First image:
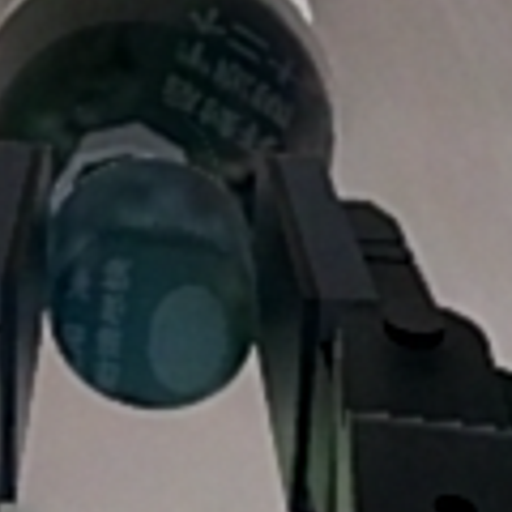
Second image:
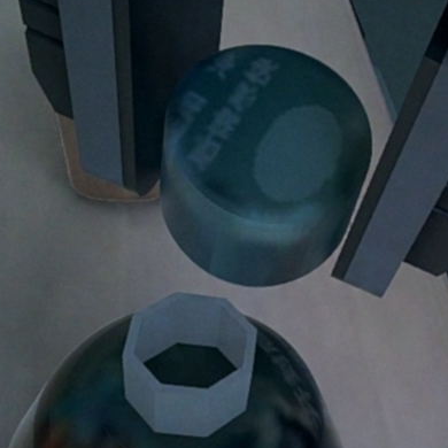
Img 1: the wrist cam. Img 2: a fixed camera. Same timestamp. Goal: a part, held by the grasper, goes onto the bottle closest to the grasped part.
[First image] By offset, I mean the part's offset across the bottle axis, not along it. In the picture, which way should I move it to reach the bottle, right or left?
left

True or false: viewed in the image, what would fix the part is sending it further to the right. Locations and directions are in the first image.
False

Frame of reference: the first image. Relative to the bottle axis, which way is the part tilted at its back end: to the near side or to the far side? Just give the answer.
far side

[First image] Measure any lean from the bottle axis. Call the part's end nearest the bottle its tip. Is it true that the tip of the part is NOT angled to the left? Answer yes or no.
no

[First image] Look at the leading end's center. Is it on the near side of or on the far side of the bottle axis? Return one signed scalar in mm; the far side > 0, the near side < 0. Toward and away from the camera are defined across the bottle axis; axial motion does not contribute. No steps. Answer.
-5.7

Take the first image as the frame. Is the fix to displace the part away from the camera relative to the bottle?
Yes
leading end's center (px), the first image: x=149, y=247
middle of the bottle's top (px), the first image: x=120, y=212
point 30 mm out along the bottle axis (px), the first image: x=97, y=286
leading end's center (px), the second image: x=258, y=202
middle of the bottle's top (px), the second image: x=192, y=342
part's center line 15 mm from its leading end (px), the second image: x=271, y=130
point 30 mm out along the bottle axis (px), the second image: x=199, y=197
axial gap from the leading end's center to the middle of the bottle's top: 28.1 mm
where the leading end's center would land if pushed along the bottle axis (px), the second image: x=240, y=333
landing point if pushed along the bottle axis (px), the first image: x=163, y=183

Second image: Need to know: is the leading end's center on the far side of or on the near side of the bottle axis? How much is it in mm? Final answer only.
far side, 2.3 mm

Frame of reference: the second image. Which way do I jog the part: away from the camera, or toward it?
toward
